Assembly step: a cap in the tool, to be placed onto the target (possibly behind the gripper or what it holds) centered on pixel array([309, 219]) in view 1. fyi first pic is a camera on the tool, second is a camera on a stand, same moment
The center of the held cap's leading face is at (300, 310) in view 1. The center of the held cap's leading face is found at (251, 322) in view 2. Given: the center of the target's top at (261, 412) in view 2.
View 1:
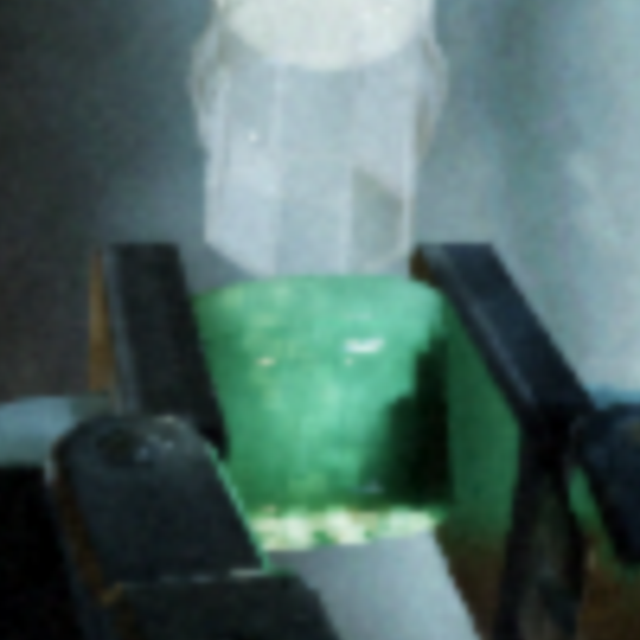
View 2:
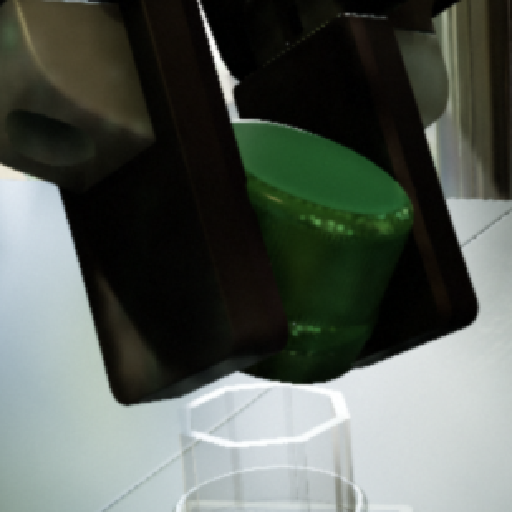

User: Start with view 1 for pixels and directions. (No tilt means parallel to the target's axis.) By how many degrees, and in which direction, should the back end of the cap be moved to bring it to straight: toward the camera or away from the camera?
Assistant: 23.9°, toward the camera

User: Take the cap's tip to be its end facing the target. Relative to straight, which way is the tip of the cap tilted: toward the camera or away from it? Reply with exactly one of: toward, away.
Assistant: toward

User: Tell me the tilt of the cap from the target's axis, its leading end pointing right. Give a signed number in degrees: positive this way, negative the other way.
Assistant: -7.7

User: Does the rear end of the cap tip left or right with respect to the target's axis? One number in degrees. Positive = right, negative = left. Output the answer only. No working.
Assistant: 7.7
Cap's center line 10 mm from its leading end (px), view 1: (307, 420)
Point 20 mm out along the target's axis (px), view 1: (297, 395)
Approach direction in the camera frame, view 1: [0.15, -0.67, 0.73]
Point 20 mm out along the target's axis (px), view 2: (248, 244)
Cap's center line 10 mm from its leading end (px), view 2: (280, 245)
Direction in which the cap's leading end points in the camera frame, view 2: [-0.34, 0.83, 0.44]
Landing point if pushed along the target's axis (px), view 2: (258, 412)
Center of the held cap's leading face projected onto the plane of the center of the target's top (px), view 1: (306, 217)

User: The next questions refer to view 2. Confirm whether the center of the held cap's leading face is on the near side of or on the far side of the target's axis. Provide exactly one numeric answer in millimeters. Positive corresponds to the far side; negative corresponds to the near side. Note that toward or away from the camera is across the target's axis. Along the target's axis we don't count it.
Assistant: 0.0

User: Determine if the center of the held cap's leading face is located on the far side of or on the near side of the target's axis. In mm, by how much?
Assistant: 0.0 mm

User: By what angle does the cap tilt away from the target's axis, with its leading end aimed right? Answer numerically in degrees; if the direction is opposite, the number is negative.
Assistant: -22.6

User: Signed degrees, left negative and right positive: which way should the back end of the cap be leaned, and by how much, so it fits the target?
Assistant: -22.6°
